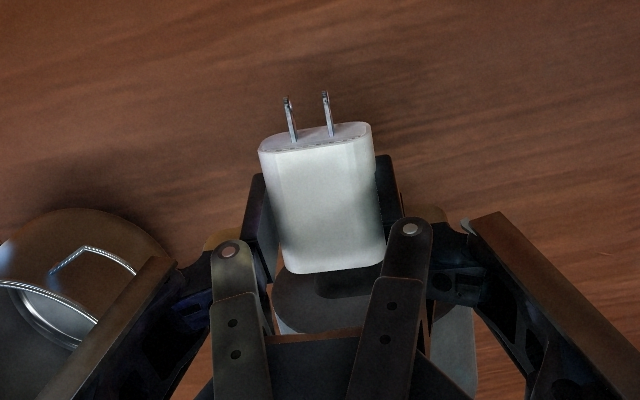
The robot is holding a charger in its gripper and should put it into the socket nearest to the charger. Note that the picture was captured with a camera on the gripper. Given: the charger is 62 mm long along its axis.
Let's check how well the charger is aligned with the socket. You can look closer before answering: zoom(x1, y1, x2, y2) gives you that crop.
zoom(140, 30, 510, 400)
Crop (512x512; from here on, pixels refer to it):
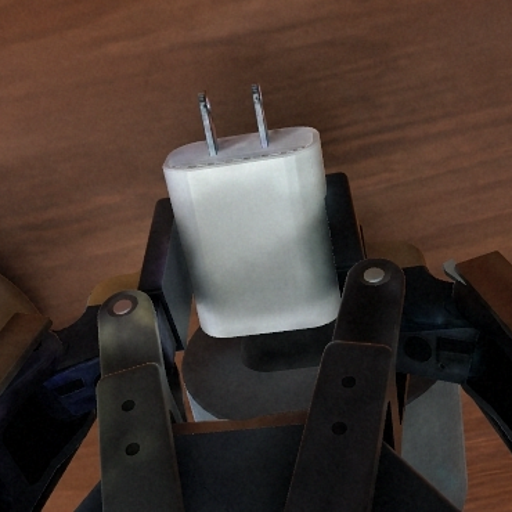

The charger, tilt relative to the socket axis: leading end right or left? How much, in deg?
1° left

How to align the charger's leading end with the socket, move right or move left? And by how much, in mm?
10 mm right

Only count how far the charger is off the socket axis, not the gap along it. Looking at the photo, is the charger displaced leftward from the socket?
Yes

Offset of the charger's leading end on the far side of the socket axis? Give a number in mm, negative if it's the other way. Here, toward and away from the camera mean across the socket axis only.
-1

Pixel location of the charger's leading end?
(271, 310)

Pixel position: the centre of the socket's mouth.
(314, 337)

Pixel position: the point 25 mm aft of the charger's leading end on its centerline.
(256, 227)

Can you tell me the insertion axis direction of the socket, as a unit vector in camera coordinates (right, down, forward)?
[0.19, 0.89, 0.42]

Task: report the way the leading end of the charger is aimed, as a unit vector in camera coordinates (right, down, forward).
[0.18, 0.90, 0.40]

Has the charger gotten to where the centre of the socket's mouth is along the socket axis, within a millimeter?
No

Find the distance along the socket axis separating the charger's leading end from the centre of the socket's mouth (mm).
12

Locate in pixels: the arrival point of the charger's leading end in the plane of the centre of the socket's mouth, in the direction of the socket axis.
(279, 345)

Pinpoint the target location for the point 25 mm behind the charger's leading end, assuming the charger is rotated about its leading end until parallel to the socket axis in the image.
(254, 229)

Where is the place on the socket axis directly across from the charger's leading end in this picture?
(307, 302)
